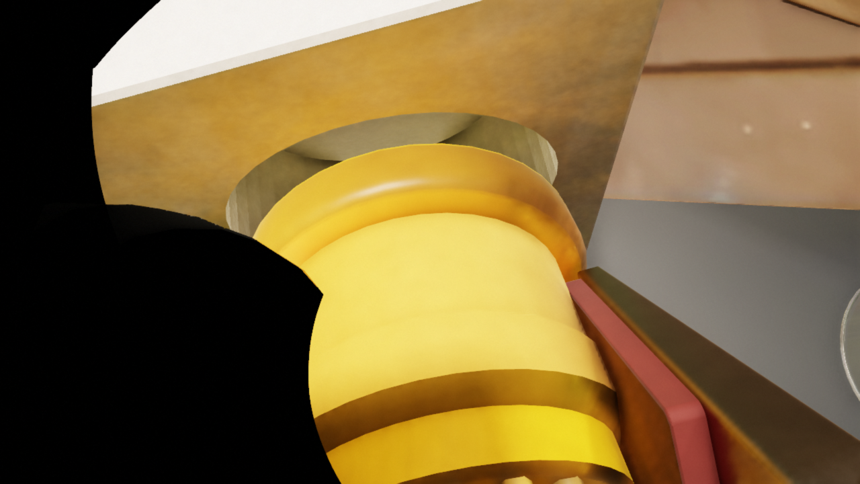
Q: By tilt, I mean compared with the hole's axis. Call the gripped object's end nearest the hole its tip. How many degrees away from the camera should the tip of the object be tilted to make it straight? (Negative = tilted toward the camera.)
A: -22°
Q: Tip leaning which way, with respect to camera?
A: Away from the camera.
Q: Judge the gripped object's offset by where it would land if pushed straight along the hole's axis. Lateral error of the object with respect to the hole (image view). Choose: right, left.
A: Right
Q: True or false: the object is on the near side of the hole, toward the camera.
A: False
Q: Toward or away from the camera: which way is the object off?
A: Away from the camera
